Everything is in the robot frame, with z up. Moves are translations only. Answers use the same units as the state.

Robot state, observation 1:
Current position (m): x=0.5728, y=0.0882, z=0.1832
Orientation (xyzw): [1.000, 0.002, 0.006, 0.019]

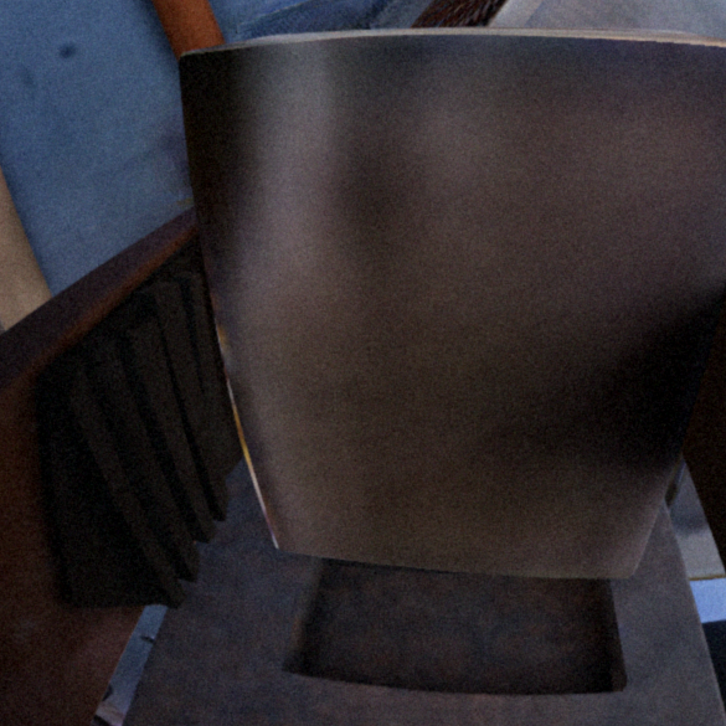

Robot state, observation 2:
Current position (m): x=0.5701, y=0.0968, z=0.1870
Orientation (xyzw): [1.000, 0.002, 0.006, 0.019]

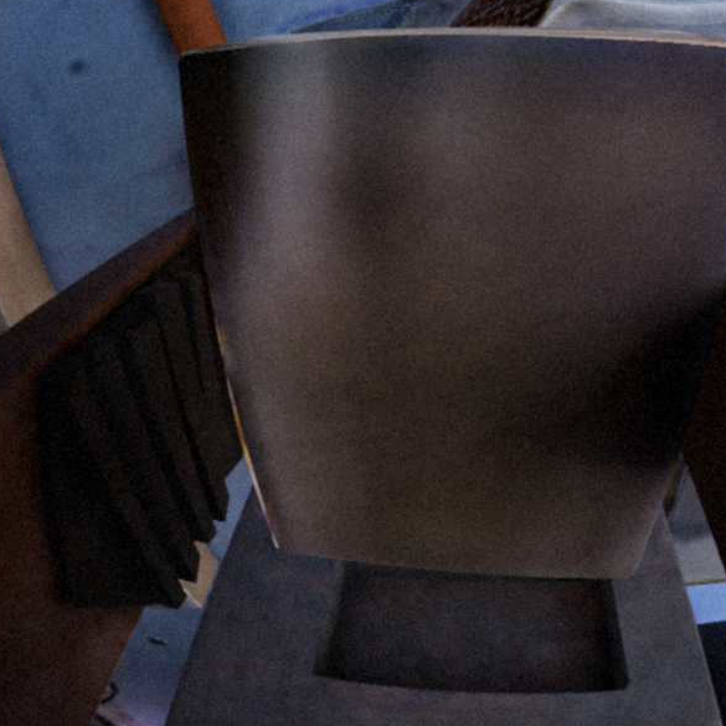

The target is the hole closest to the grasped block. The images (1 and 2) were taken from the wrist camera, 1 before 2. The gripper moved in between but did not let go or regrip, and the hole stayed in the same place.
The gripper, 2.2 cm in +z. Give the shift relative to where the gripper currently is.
x=0.0000, y=0.0000, z=0.0220
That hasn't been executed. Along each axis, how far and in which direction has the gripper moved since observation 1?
x=-0.0027, y=0.0086, z=0.0038
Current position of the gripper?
x=0.5701, y=0.0968, z=0.1870
